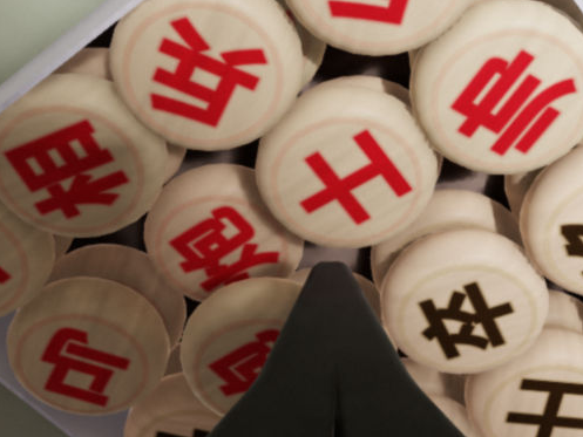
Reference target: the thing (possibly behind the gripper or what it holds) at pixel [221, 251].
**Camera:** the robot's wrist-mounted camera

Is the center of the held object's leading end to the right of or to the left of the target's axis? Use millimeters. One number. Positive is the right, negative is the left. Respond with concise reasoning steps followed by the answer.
Leading end at [270, 333], target at [221, 251]
Gap along the axis ≈ 8.7 mm
Pushed straight on, it lands at [274, 294]
Its miss has a component of 58.7 px to the right
Scale that way ≈ 6.04 px/mm
Offset = 58.7 / 6.04 = 9.7 mm
Answer: 9.7

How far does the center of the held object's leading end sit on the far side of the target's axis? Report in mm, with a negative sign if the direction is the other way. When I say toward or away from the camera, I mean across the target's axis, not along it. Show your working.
Leading end at [270, 333], target at [221, 251]
Gap along the axis ≈ 8.7 mm
Pushed straight on, it lands at [274, 294]
Its miss has a component of 35.7 px further from the camera
Scale that way ≈ 4.74 px/mm
Offset = 35.7 / 4.74 = 7.5 mm
Answer: 7.5

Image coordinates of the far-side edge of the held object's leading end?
[260, 390]

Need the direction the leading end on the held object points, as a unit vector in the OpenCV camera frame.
[0.02, -0.42, 0.91]

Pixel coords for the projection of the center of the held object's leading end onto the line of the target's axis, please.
[214, 288]
